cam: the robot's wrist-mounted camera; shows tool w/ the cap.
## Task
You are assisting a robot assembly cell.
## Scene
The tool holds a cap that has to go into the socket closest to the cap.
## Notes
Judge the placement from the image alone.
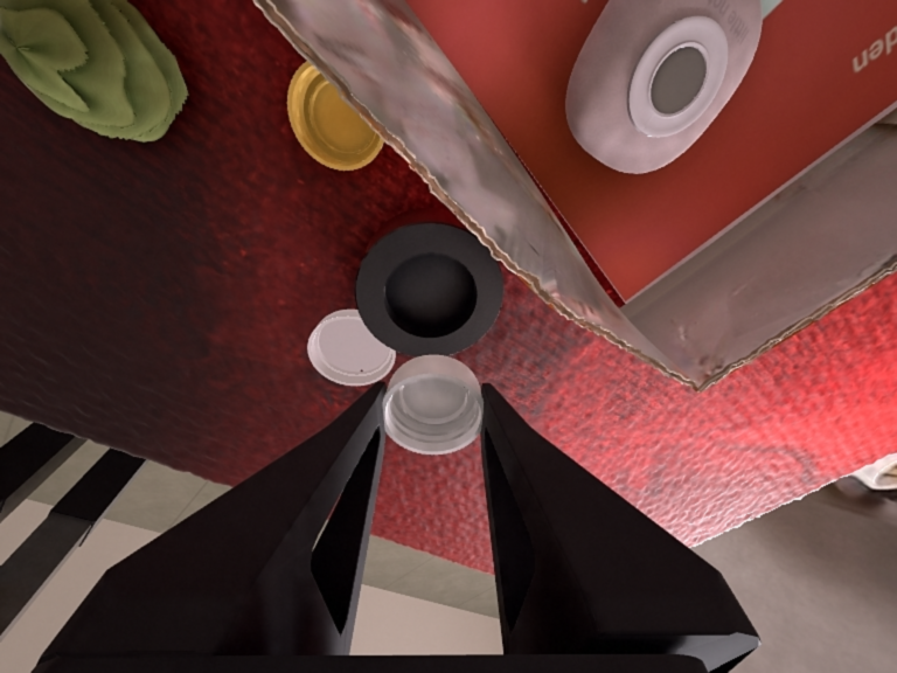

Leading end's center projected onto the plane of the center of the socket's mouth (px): (430, 343)
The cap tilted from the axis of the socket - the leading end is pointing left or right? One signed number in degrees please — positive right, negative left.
+4
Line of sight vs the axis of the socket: 26 deg
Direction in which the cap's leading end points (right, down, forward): [-0.01, -0.46, 0.89]
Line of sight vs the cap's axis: 37 deg
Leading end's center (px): (434, 391)
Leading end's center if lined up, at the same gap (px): (435, 340)
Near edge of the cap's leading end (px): (431, 352)
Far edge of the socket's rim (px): (434, 337)
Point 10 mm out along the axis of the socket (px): (432, 310)
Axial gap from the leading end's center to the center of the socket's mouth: 3.17 cm
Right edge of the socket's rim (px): (477, 295)
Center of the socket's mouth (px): (431, 298)
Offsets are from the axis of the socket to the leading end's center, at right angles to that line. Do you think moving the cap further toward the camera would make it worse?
No
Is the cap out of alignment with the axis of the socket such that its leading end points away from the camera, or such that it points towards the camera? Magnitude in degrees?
Away, 5 deg
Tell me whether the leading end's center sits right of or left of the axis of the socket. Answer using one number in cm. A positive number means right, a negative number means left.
-0.18
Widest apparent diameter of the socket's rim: 94 px
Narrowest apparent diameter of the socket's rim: 85 px
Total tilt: 7 deg
